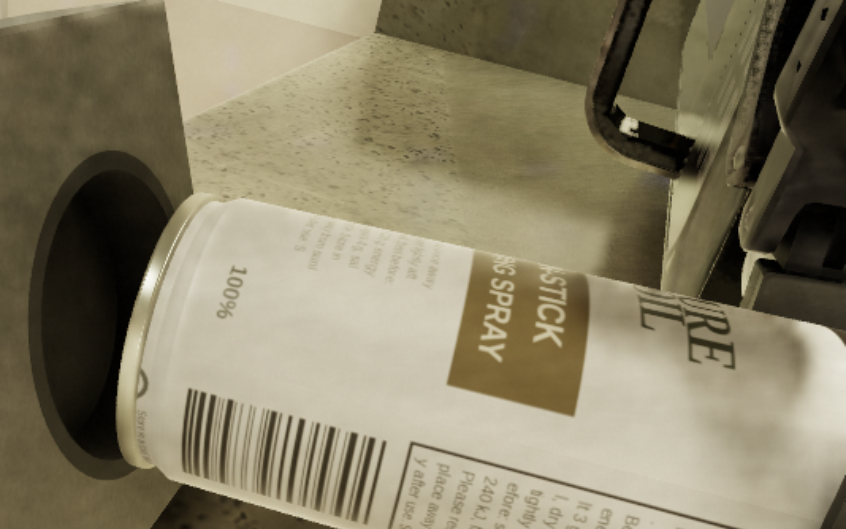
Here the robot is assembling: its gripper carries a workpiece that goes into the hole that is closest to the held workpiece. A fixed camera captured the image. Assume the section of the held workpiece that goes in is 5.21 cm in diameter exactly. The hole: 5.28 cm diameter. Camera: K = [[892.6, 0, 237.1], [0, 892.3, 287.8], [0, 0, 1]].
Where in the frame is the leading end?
(171, 328)

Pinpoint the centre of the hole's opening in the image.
(123, 314)

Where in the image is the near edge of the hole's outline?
(41, 311)

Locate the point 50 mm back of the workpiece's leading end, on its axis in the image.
(443, 398)

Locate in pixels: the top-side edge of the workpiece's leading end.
(203, 193)

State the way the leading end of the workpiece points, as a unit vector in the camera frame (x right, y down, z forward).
[-0.95, -0.23, 0.20]

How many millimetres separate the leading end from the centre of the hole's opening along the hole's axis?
8.3 mm

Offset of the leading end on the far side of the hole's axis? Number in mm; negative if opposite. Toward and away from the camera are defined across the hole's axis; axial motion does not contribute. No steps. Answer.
3.2

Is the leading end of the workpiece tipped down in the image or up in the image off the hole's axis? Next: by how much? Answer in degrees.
Up, 13 degrees

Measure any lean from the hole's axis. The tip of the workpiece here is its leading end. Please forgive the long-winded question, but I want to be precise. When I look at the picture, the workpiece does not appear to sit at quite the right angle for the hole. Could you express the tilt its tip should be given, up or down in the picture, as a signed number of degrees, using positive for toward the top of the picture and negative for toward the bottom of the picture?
-13°

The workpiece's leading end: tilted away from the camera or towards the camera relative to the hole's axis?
Towards

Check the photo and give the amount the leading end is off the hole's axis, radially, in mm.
4.0 mm
